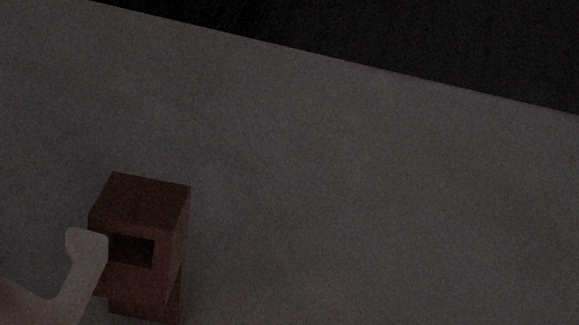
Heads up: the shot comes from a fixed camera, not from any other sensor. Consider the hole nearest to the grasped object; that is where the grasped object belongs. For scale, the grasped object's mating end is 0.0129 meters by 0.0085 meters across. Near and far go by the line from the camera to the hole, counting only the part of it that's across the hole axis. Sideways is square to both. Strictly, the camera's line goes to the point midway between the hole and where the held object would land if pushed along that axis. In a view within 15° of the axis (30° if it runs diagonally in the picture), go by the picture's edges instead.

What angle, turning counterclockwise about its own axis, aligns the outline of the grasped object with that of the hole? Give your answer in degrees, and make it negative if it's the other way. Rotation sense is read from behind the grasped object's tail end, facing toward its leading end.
2.4

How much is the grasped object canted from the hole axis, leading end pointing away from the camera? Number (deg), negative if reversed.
-16.3

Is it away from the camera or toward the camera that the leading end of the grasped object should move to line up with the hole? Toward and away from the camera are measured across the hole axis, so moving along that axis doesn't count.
Away

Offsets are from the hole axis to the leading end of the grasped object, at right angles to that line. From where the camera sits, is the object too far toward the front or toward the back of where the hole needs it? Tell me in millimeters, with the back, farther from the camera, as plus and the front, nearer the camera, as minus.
-4.5 mm
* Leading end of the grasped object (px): [90, 239]
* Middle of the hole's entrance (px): [128, 250]
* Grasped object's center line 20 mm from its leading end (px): [64, 292]
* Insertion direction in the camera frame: [0.10, -0.48, 0.87]
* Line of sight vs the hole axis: 37.7 degrees
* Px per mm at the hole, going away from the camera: 2.6
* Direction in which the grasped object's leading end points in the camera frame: [0.21, -0.68, 0.70]
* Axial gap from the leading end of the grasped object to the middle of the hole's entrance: 9.1 mm
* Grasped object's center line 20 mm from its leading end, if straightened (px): [68, 279]
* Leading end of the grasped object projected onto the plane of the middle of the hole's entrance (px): [98, 223]
